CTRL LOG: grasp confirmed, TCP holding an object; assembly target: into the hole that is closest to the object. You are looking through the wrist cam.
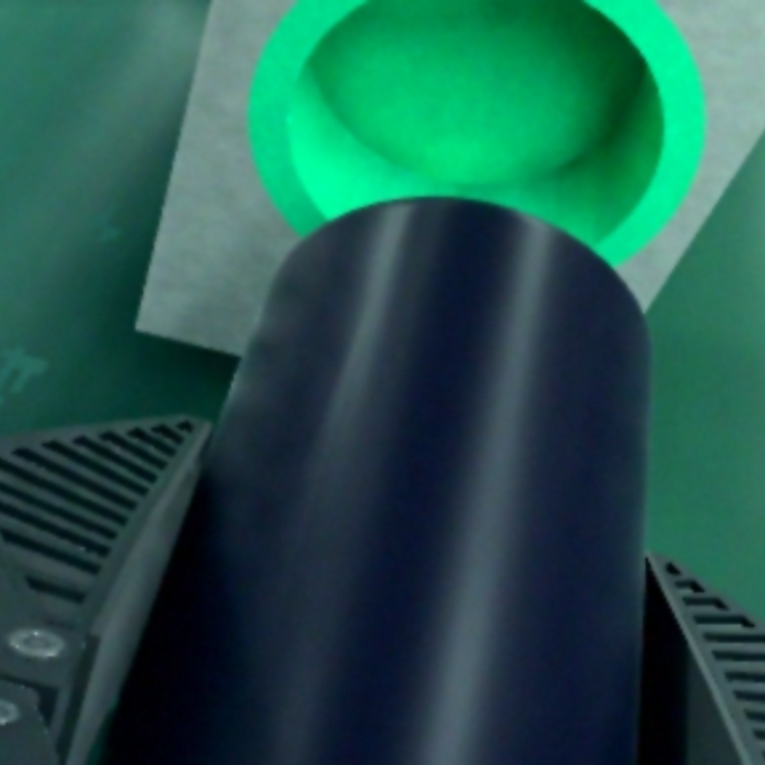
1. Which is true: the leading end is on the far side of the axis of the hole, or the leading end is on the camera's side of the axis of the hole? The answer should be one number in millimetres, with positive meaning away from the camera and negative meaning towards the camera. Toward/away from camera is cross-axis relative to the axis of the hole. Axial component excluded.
8.8
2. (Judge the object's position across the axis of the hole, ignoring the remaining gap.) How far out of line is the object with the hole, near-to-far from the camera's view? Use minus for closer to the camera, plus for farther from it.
+8.8 mm
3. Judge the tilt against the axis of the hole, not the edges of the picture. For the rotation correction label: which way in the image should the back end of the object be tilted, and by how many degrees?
Right, 6°
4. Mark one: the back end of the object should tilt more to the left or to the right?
right
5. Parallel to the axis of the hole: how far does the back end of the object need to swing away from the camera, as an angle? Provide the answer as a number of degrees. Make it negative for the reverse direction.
2
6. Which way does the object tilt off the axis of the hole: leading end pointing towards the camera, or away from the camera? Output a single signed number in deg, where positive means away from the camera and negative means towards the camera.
2
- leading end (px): x=455, y=351
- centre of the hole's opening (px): x=475, y=142
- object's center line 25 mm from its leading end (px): x=430, y=474
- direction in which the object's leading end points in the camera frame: [0.15, -0.71, 0.69]
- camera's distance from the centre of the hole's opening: 22.3 cm
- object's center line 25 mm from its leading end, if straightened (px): x=450, y=479
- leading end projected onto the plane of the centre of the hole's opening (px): x=461, y=182
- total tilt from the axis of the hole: 7°
